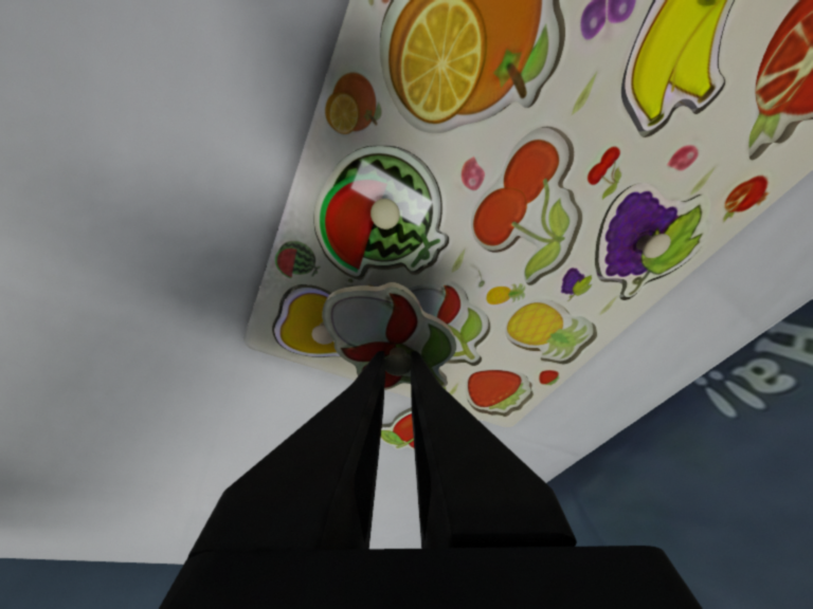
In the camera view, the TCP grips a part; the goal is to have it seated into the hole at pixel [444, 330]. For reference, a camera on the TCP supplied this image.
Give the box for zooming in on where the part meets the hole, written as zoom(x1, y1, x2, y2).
zoom(140, 40, 570, 470)
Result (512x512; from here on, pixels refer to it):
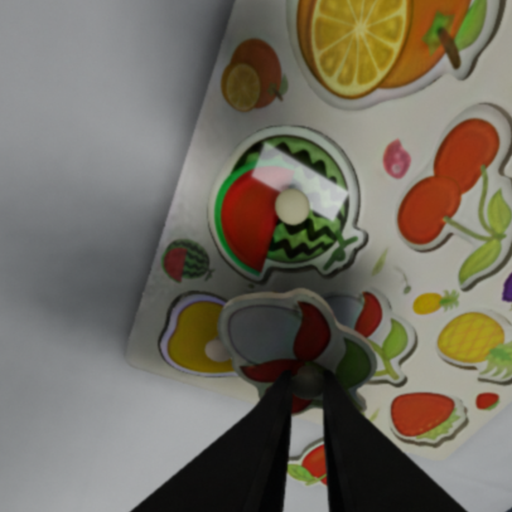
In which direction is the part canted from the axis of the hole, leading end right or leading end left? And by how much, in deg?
right, 6°
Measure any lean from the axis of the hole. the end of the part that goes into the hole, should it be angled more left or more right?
left
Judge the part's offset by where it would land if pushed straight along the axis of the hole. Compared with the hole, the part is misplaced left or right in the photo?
Left
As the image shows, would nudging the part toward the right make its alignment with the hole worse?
No
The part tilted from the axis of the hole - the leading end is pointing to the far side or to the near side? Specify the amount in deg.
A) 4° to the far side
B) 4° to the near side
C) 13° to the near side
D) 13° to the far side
B
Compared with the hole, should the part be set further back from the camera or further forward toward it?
Further back
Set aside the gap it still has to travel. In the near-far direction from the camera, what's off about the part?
It's too near the camera.
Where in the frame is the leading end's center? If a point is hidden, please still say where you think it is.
[304, 359]
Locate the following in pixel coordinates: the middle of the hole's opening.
[363, 345]
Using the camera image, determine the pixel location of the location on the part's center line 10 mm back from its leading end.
[304, 378]
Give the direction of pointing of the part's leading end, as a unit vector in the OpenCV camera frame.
[-0.01, -0.57, 0.82]
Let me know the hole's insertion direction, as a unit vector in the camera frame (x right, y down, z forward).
[-0.10, -0.50, 0.86]
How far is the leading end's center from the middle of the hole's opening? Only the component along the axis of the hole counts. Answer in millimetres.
30 mm
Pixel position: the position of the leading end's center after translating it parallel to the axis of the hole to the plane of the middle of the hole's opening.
[301, 321]
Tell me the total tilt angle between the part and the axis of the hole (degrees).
7°
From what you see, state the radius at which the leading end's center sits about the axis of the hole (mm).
37 mm
